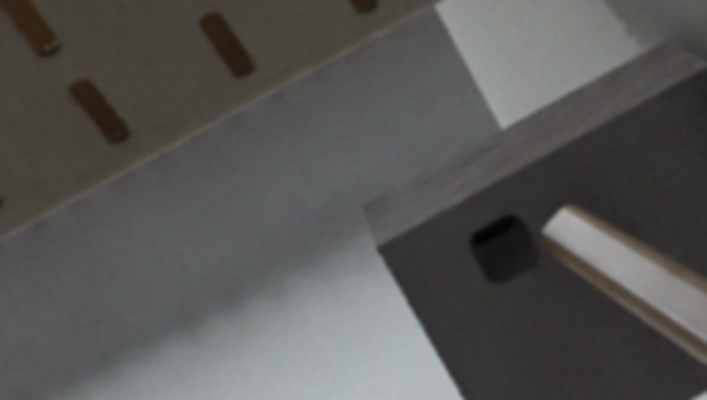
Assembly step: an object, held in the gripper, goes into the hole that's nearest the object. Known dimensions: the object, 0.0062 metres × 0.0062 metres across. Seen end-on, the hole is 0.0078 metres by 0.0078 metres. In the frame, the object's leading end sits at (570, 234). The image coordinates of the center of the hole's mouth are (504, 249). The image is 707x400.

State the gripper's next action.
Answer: Tilt the object's rear end 3 deg to the left and 3 deg toward the bottom of the picture, pivoting on its leading end. Turn it 16 deg clockwise, as seen from its rear end. Shift the object 5.3 mm to the left and 6.0 mm toward the bottom of the picture. Then guide it straight in.
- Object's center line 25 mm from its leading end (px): (611, 260)
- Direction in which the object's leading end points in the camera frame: [-0.29, -0.12, 0.95]

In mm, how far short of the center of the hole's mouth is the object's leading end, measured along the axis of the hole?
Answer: Can't tell exactly when looking along the axis: about 0 to 34 mm. A look from the side would settle it.
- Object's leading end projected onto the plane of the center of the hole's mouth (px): (545, 202)
